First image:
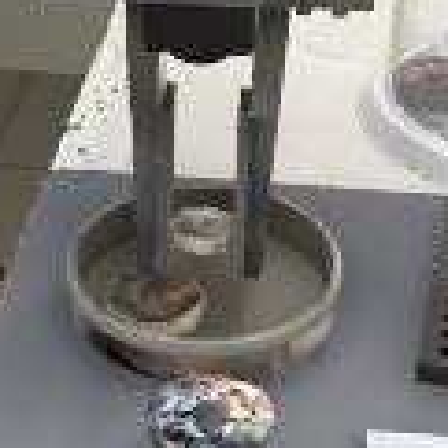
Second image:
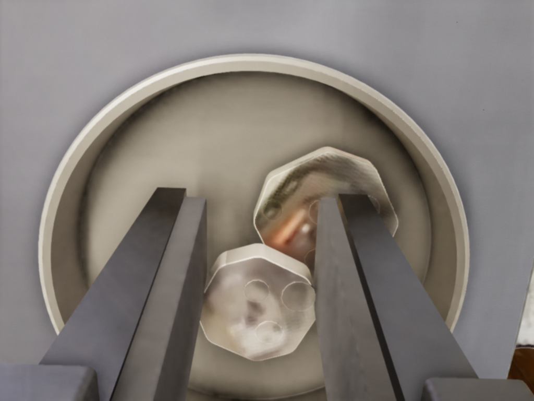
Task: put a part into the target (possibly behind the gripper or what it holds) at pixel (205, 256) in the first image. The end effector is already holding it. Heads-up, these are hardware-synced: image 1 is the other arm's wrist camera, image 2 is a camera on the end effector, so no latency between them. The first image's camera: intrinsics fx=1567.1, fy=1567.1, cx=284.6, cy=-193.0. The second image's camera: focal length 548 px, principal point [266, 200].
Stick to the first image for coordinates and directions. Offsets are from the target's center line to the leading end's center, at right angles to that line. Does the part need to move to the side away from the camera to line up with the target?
No
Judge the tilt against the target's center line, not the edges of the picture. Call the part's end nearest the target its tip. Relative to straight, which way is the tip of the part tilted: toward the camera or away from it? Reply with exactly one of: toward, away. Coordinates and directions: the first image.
toward
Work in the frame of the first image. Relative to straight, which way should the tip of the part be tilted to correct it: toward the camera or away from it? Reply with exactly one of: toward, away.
away
